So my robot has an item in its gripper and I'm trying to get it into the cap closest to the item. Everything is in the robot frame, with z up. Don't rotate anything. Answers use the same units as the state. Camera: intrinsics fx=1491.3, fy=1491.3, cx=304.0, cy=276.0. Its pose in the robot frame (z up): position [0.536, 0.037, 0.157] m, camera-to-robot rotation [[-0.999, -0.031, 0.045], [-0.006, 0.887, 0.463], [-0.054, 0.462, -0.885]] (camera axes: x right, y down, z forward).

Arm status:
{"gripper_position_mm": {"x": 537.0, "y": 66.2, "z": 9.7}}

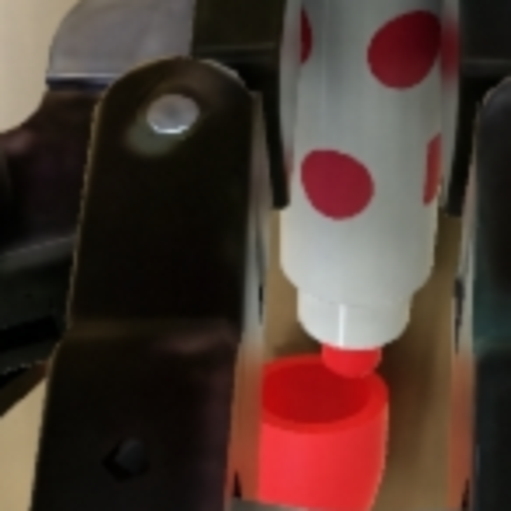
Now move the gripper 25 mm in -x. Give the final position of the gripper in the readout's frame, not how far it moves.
{"x": 512.0, "y": 66.2, "z": 9.7}
